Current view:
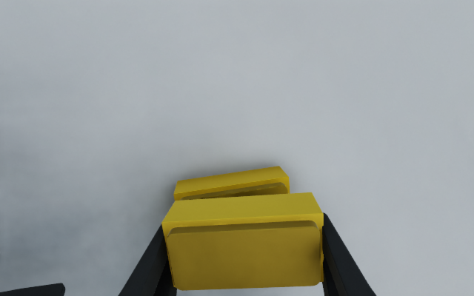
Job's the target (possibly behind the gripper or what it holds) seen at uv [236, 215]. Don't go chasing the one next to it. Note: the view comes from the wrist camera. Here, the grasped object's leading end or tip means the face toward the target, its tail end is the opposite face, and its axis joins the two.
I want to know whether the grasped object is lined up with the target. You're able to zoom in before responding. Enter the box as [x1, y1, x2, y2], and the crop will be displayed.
[150, 66, 380, 296]
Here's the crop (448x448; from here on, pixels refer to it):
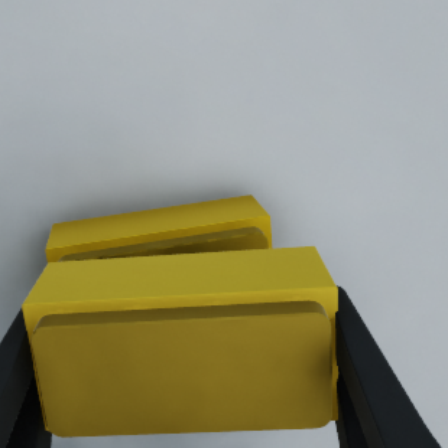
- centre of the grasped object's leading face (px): x=184, y=312
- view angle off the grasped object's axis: 32.2°
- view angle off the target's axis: 29.9°
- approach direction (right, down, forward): [-0.12, -0.25, 0.96]
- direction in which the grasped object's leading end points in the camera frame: [0.05, -0.26, 0.96]
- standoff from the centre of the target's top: 16 mm
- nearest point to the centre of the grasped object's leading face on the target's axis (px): x=175, y=324
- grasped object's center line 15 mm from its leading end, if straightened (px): x=194, y=350
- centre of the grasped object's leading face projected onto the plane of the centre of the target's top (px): x=176, y=280

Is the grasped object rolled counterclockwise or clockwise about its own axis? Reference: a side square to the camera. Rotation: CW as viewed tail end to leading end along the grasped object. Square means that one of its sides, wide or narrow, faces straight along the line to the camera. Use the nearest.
counterclockwise

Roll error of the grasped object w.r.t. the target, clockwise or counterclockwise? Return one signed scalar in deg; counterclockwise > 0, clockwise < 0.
-1.0

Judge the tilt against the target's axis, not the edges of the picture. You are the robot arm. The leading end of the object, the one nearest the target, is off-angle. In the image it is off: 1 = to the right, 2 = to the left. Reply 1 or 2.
1

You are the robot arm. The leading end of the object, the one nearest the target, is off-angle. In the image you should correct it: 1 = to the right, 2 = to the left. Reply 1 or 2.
2

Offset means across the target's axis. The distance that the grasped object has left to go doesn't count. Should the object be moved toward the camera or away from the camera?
away from the camera
